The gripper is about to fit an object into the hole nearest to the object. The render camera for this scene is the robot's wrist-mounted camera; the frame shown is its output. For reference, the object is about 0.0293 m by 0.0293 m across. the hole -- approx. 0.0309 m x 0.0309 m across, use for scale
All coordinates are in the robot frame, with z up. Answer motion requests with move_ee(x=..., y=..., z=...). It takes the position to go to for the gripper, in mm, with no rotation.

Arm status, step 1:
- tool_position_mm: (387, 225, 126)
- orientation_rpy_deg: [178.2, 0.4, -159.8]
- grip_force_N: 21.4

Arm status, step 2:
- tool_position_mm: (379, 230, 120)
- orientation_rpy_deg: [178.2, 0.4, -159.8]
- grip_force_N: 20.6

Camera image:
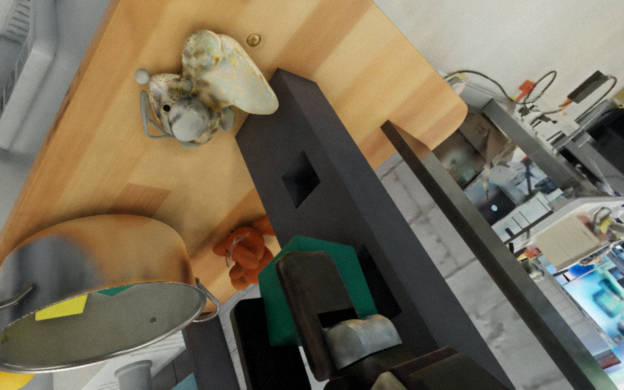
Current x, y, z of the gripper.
(379, 230, 120)
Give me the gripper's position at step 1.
(387, 225, 126)
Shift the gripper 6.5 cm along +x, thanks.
move_ee(x=444, y=230, z=120)
